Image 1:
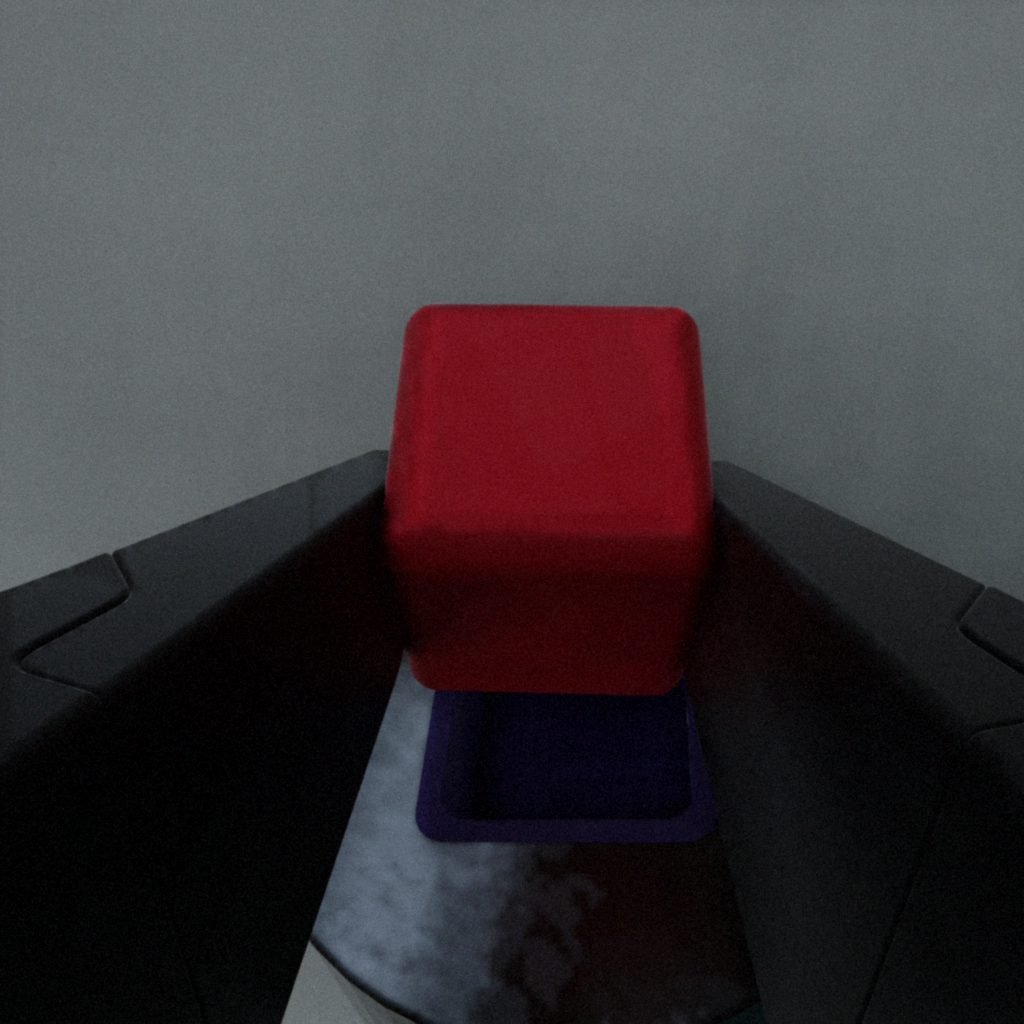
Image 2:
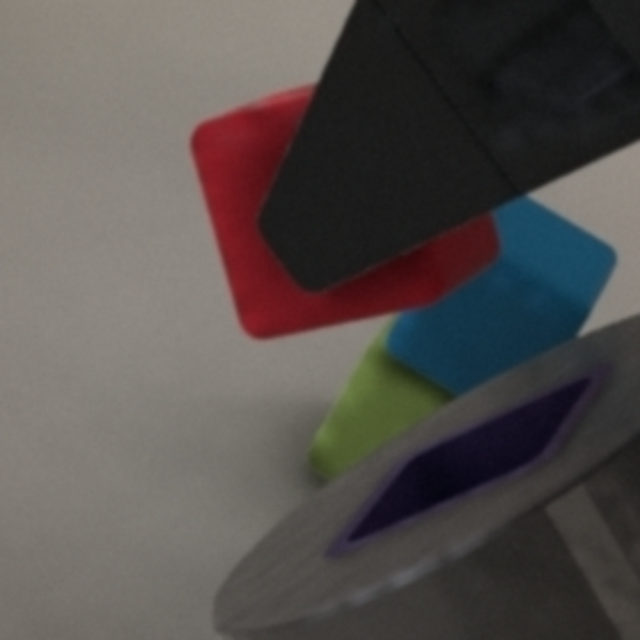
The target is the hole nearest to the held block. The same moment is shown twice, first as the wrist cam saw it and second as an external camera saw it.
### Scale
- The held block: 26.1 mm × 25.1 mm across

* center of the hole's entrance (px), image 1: (567,707)
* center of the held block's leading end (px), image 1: (547,578)
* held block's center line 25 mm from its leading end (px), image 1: (549,424)
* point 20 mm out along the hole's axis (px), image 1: (546,591)
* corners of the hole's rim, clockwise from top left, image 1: (465,617), (681,609), (693,819), (436,819)
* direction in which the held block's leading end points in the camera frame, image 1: [0.02, 0.54, 0.84]
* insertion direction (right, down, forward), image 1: [0.14, 0.71, 0.68]
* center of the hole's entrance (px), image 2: (470,458)
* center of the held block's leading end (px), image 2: (377,304)
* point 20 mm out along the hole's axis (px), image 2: (385,315)
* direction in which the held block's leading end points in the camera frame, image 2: [0.27, 0.96, 0.11]
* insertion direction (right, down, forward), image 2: [0.51, 0.85, 0.13]
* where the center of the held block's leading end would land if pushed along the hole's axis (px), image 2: (469,458)
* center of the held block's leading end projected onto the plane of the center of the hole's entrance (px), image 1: (570,705)
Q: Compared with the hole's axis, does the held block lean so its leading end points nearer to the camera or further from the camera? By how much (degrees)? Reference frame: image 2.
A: nearer, 1 deg
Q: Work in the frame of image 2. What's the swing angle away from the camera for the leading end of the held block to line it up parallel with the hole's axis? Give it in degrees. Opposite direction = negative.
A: 1
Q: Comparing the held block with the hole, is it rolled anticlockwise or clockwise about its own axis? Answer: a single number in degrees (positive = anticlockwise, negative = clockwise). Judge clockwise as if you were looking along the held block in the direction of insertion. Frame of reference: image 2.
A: 1
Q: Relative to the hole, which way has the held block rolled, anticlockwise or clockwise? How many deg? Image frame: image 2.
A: anticlockwise, 1 deg
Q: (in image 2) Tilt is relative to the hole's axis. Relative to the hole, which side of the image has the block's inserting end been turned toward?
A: Left
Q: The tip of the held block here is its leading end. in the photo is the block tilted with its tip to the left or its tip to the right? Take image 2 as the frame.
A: left
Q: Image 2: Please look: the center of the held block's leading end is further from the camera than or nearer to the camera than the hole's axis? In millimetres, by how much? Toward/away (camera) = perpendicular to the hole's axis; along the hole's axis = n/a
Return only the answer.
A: 0 mm
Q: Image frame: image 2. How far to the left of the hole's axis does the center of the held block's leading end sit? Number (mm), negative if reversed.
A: 0
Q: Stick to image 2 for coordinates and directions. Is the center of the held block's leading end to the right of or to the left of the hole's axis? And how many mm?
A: 0 mm
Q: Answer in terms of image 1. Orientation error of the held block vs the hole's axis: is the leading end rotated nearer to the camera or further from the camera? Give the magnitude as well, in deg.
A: further, 14 deg
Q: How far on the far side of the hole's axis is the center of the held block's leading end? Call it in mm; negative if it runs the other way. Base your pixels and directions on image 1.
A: 0
